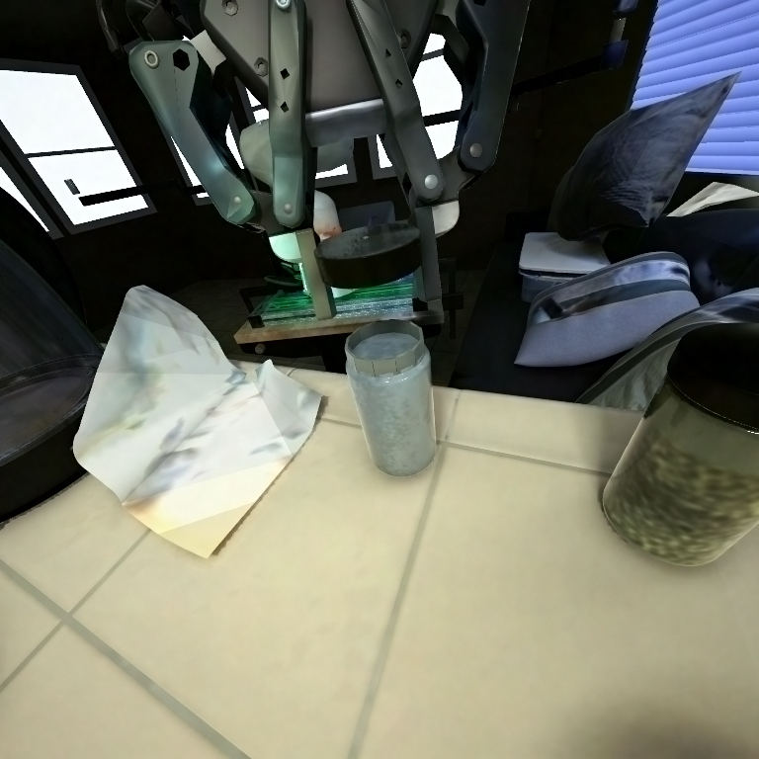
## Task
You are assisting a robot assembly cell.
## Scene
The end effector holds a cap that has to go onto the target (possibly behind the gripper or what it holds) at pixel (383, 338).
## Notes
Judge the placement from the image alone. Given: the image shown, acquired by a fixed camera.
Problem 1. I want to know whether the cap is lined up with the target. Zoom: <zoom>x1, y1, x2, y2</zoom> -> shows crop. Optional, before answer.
<zoom>280, 210, 480, 410</zoom>
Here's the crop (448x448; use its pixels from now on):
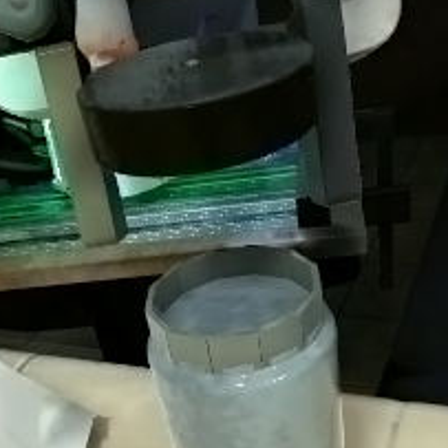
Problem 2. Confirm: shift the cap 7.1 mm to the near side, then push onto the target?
Yes. It's already straight, so go ahead.
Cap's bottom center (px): (204, 130)
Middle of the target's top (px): (232, 287)
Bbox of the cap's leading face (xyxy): [93, 91, 318, 178]
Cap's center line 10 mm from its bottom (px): (194, 76)
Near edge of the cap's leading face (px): (211, 173)
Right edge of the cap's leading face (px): (317, 108)
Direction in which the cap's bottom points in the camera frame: [0.17, 0.77, 0.62]
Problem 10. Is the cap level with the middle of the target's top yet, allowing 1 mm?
No
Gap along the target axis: 31.4 mm
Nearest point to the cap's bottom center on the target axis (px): (207, 142)
